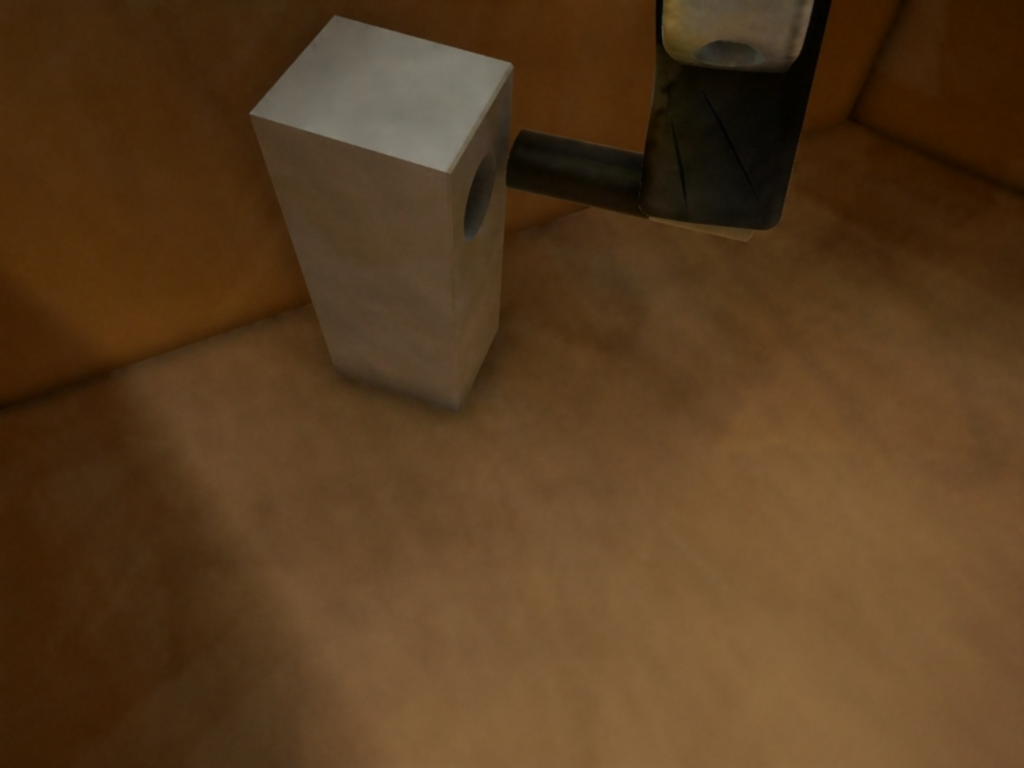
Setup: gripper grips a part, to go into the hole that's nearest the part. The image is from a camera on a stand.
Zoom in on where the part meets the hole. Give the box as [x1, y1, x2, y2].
[400, 10, 660, 270]
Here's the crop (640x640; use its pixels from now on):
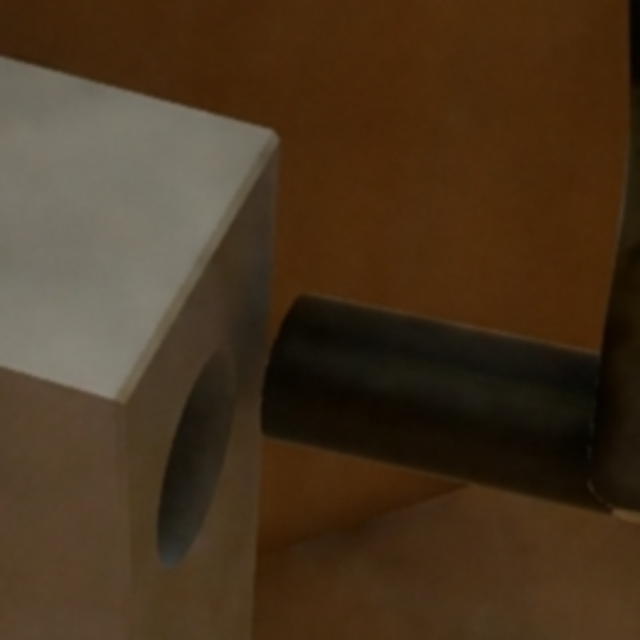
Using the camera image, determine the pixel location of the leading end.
[279, 365]
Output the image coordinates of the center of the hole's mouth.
[197, 459]
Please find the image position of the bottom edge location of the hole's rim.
[169, 568]
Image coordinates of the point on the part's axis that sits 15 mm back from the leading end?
[482, 410]
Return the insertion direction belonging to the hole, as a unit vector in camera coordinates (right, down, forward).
[-0.94, -0.32, 0.13]
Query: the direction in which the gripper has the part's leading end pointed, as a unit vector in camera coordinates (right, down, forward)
[-0.94, -0.27, 0.19]
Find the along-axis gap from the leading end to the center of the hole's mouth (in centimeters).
0.24
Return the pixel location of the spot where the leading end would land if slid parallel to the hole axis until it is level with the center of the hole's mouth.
[248, 356]
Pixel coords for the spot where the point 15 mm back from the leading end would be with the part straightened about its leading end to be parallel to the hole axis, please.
[479, 423]
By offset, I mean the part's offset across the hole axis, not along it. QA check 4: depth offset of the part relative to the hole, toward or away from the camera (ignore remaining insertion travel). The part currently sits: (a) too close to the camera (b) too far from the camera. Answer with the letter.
b
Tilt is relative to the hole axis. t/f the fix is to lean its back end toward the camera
false
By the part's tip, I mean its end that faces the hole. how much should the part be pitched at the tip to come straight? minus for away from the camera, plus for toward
+3°
